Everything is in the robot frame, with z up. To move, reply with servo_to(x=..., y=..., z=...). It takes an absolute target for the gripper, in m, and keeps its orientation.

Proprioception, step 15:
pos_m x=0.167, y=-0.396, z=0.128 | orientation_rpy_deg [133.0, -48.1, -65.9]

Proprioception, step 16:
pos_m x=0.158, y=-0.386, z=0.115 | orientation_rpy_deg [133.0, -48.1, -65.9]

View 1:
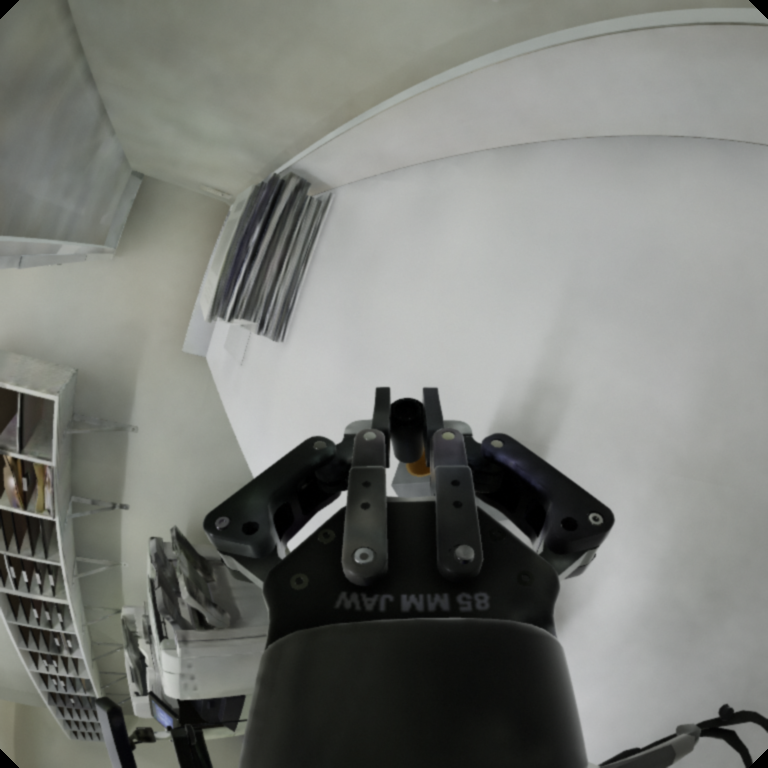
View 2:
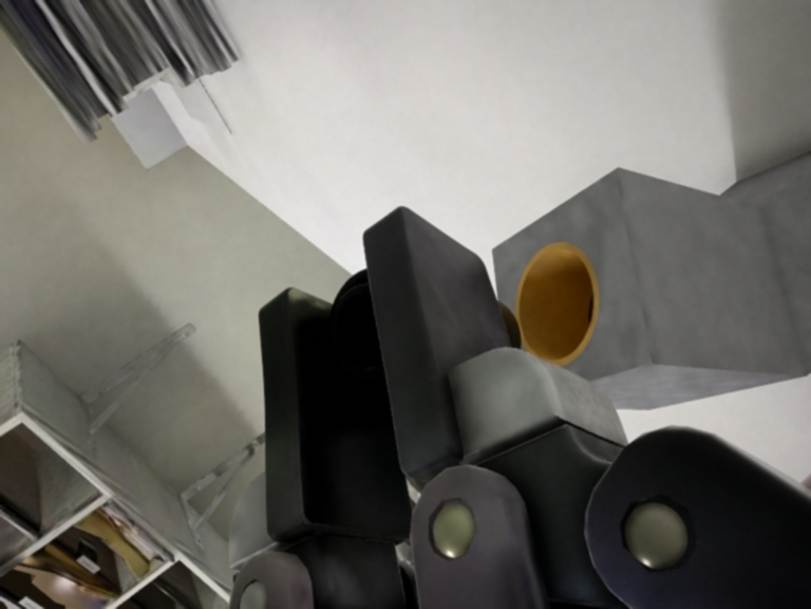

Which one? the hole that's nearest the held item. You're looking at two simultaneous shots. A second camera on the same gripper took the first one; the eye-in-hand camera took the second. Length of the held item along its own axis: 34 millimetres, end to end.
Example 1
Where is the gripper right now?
x=0.158, y=-0.386, z=0.115
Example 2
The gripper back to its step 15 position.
servo_to(x=0.167, y=-0.396, z=0.128)
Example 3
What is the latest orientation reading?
[133.0, -48.1, -65.9]
